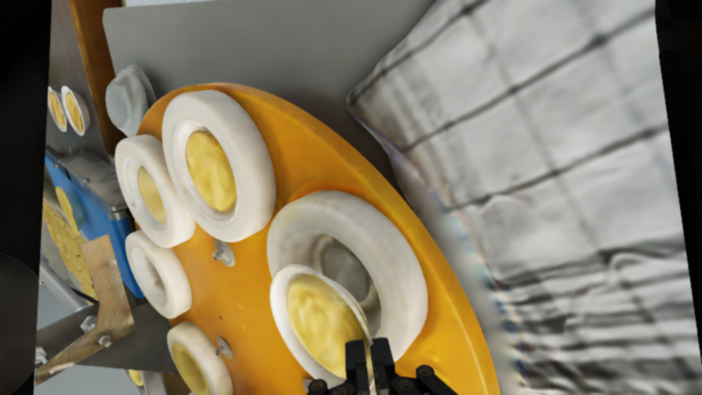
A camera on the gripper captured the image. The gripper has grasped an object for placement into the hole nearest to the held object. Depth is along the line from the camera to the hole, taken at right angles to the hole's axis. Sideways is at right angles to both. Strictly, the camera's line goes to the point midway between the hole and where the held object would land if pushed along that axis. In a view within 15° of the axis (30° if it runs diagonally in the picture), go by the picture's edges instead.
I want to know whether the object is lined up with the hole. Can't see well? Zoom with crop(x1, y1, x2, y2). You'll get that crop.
crop(170, 85, 480, 395)
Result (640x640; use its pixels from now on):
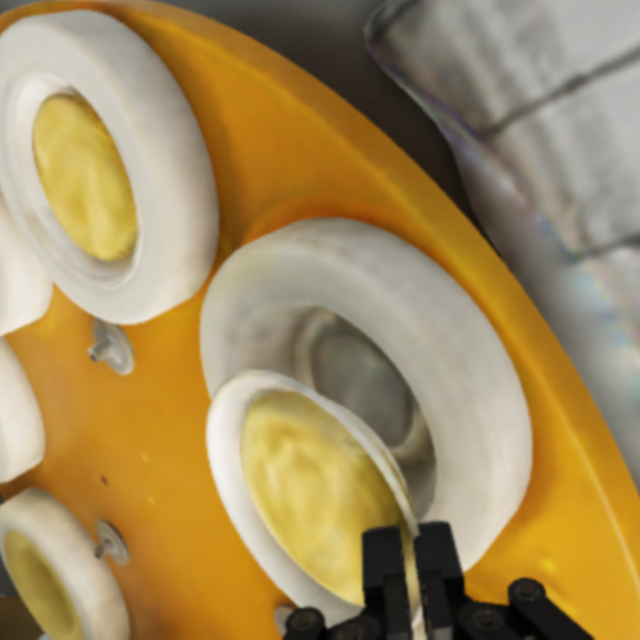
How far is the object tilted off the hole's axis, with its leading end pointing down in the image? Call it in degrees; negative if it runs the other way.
1
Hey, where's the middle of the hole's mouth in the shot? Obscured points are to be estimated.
(327,421)
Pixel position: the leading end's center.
(341,476)
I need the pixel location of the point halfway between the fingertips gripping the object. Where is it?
(405,529)
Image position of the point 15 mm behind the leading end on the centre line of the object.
(302,509)
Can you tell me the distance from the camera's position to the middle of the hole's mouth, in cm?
20.5 cm
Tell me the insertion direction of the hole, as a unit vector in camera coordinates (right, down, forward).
[0.61, -0.32, 0.72]
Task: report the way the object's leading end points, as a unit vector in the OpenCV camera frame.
[0.63, -0.31, 0.71]
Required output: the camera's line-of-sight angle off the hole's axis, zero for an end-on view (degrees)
55°
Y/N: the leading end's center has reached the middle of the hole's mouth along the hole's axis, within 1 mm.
No
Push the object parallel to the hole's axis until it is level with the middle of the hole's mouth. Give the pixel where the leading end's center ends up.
(353,466)
